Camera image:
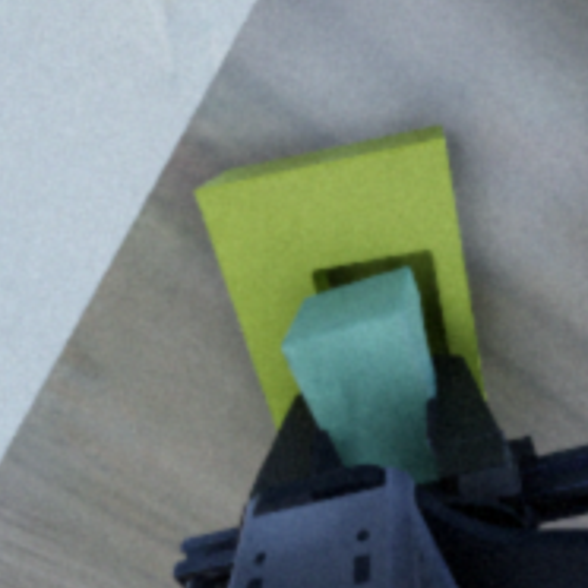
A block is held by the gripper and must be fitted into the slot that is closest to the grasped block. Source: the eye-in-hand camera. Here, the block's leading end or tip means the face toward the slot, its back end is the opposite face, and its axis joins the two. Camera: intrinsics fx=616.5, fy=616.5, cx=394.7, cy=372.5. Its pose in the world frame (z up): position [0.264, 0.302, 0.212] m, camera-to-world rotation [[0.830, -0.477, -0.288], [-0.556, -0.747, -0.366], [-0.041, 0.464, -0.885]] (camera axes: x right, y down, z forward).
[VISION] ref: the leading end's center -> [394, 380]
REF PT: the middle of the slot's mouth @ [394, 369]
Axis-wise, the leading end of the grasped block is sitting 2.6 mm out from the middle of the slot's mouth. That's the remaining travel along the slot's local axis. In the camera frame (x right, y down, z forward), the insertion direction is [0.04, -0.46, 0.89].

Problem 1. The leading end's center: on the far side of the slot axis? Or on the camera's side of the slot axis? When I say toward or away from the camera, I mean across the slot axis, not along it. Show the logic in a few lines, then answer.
Leading end at [394, 380], slot at [394, 369]
Gap along the axis ≈ 2.6 mm
Pushed straight in, it lands at [395, 375]
Its miss has a component of 6.3 px away from the camera
Scale that way ≈ 3.13 px/mm
Offset = 6.3 / 3.13 = 2.0 mm
Answer: far side

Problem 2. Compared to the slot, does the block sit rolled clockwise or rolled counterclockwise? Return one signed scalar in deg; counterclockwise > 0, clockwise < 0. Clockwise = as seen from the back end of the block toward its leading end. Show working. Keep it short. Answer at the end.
Across its leading end, its midline runs from [346, 393] to [444, 366]
Matched to the slot, that would run from [344, 387] to [446, 372]
So it's rolled about 8° counterclockwise
Answer: 8

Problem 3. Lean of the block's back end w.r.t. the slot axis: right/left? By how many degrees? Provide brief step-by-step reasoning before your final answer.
Leading end at [394, 380]
20 mm back along its center line: [390, 419]
If it were straight, that would be at [391, 417]
The difference has a component of 1.3 px left
At about 3.98 px/mm, that's 1.3 / 3.98 = 0.3 mm
Its back end leans asin(0.3 / 20) = 1° that way, so its leading end points right
Answer: 1° left

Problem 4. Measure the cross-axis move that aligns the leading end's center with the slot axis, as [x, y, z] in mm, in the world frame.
[1.0, 1.8, 0.0]

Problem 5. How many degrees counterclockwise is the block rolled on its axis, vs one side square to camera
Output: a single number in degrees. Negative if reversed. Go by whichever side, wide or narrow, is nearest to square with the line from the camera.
25

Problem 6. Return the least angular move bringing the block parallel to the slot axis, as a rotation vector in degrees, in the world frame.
[0, 1, 0]

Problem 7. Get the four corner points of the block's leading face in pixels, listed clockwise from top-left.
[303, 296], [408, 263], [475, 454], [383, 476]

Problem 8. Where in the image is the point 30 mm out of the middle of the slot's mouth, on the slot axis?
[389, 427]

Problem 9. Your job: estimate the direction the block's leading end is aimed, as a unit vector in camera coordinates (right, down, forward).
[0.06, -0.48, 0.87]

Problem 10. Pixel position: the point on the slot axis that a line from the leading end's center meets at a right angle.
[394, 373]

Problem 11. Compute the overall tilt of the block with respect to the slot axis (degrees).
2
